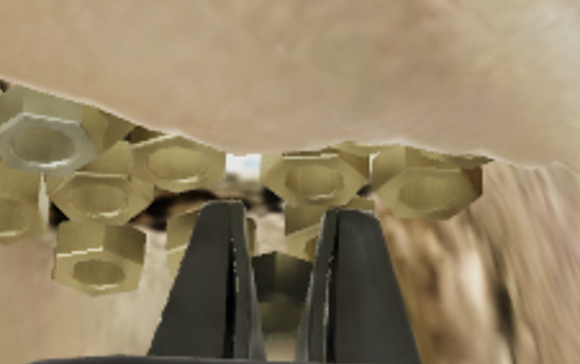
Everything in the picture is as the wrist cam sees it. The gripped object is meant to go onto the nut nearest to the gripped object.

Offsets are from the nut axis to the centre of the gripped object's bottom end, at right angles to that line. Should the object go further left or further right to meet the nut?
left
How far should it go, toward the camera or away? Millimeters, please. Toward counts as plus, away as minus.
+2.6 mm
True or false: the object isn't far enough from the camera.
False
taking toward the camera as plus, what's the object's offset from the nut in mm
-2.6 mm
